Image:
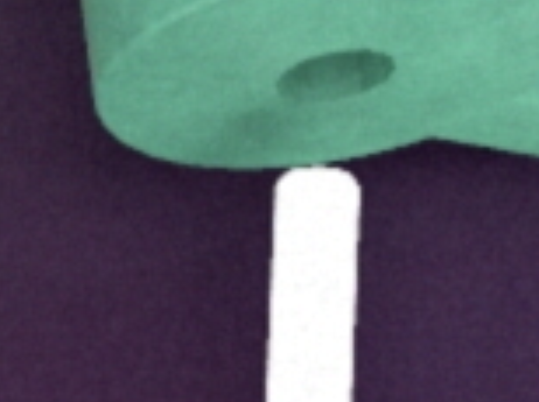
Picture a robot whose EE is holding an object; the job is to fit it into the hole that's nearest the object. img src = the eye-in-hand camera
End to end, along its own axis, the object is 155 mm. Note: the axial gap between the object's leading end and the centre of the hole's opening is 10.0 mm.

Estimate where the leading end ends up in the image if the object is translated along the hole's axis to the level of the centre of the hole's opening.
(304, 86)
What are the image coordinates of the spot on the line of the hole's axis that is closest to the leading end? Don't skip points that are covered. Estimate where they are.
(348, 167)
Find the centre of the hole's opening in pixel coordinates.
(335, 76)
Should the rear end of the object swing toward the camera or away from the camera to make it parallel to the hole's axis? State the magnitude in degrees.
Toward, 3 degrees
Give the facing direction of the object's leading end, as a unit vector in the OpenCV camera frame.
[0.05, -1.00, 0.07]
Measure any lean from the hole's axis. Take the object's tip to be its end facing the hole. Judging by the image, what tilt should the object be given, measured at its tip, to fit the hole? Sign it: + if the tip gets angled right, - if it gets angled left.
-11°
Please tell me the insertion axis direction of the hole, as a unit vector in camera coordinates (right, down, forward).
[-0.12, -0.98, 0.16]
